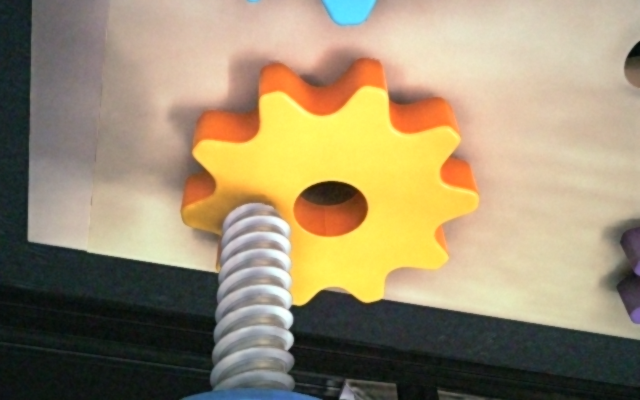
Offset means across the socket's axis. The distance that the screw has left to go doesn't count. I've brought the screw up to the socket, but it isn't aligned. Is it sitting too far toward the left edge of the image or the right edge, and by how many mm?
The left edge, 13.9 mm
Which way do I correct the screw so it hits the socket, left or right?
right
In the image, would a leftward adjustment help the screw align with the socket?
No
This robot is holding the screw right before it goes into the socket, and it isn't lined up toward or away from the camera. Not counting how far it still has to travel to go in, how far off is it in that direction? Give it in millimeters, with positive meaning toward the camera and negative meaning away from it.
-1.8 mm
